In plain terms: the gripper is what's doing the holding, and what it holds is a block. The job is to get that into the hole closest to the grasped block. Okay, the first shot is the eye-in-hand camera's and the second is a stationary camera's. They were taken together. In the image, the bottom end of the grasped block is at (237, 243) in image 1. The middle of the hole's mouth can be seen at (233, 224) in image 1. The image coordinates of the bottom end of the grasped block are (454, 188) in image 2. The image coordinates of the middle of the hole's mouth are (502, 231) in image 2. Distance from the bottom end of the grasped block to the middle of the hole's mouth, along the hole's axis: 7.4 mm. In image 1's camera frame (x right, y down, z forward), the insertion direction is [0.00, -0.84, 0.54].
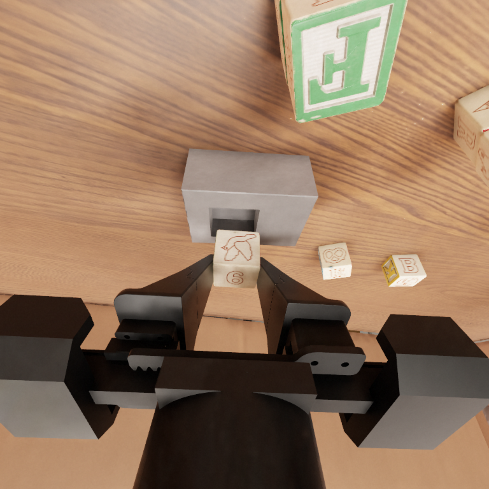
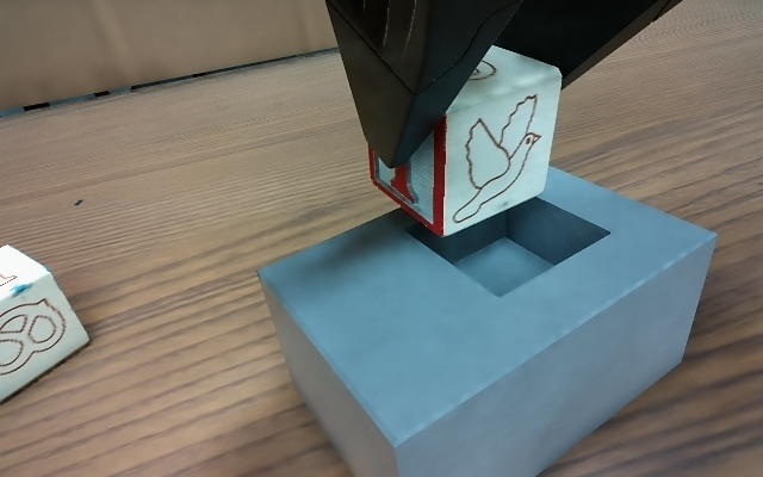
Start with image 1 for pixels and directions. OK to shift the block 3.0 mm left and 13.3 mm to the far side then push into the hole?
No. That move goes the wrong way. Tilt the block's rear end 5 degrees to the far side, pivoting on its leading end. Shift the block 3.0 mm left and 13.3 mm to the near side. Then push it straight in.

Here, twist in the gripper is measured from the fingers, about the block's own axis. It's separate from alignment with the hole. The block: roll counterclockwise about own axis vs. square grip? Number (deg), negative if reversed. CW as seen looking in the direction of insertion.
-1

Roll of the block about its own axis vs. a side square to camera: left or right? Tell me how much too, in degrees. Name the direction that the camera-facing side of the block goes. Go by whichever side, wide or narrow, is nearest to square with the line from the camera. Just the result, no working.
right, 1 degree

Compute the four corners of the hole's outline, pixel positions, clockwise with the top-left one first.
(208, 207), (259, 209), (254, 238), (210, 236)

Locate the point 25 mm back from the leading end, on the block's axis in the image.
(235, 271)

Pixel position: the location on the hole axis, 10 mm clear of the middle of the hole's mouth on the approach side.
(233, 235)

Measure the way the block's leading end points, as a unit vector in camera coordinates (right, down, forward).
[0.02, -0.79, 0.61]

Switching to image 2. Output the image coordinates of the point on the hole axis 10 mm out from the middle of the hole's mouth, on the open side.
(503, 193)

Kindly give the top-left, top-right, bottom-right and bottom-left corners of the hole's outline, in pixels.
(402, 229), (505, 182), (612, 232), (499, 298)

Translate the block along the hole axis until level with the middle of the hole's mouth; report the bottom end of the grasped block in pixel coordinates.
(455, 214)

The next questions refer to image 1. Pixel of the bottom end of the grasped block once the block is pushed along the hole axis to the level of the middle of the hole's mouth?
(237, 234)

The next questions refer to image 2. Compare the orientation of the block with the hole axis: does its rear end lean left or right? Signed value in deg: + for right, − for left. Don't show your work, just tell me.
4

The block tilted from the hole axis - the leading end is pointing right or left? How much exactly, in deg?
left, 4 degrees

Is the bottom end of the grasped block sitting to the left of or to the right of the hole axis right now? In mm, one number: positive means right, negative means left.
-11.2

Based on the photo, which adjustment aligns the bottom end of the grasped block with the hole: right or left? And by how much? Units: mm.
right, 11.2 mm
